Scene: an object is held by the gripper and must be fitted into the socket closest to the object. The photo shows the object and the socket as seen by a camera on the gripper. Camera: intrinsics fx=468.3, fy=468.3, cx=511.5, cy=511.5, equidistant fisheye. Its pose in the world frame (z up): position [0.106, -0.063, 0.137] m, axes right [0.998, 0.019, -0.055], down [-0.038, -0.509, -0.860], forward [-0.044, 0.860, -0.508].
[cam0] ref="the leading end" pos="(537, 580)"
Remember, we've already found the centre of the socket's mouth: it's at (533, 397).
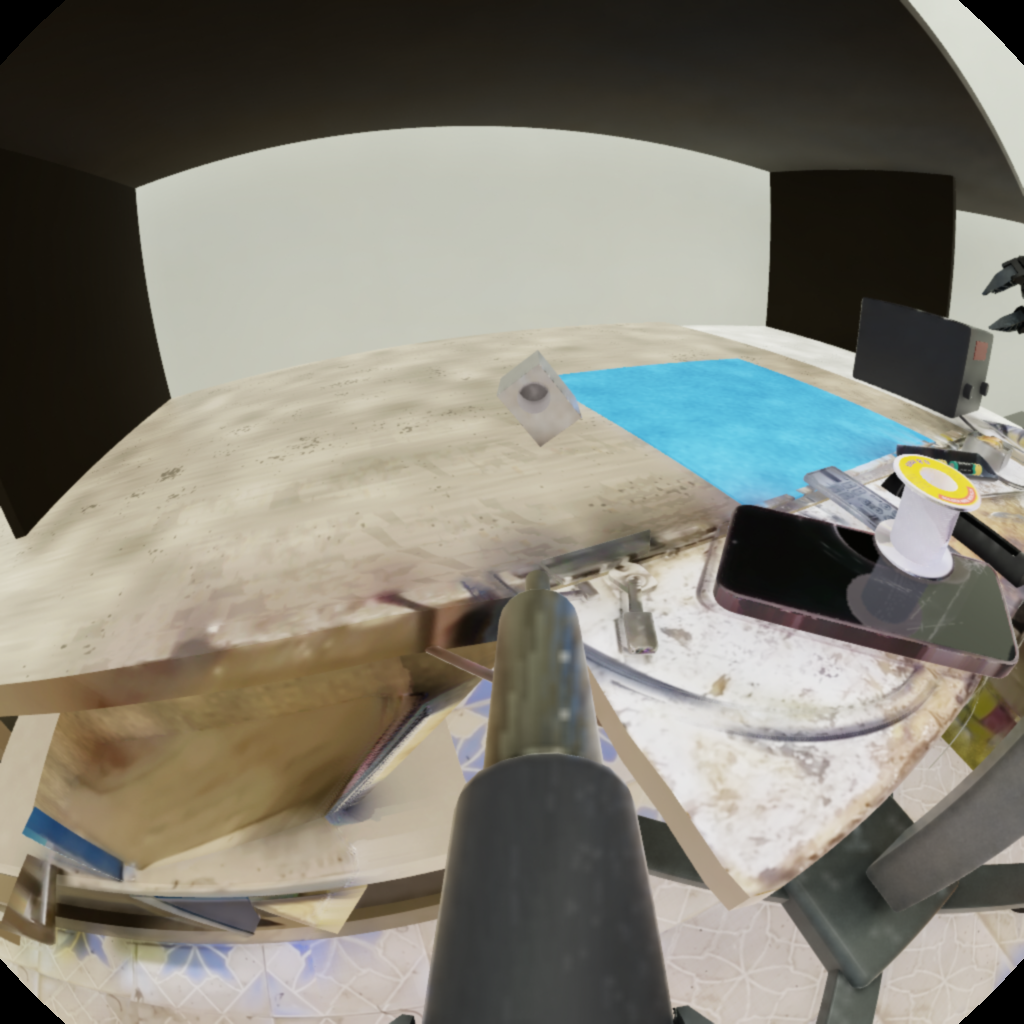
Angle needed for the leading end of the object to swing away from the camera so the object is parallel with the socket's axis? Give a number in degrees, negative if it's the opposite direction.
-12.5
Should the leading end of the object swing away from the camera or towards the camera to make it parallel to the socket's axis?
towards
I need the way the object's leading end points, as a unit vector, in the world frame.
[0.00, 0.98, -0.22]
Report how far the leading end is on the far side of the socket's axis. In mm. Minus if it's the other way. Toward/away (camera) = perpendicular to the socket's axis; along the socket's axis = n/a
0.1
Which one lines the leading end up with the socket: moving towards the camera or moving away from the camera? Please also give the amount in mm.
towards, 0.1 mm
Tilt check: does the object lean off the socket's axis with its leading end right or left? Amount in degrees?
left, 0.7°
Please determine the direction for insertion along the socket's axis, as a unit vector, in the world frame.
[0.02, 1.00, 0.00]
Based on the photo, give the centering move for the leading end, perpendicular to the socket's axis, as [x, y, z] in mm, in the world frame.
[-0.3, 0.0, 0.1]
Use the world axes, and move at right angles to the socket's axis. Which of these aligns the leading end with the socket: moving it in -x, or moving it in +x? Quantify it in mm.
-x, 0.3 mm
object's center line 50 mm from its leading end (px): (540, 675)
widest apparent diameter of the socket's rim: 33 px
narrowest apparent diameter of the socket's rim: 31 px
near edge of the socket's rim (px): (533, 381)
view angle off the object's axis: 26.5°
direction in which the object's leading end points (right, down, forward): [0.03, -0.31, 0.95]
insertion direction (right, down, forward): [0.04, -0.51, 0.86]
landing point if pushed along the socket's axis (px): (534, 398)
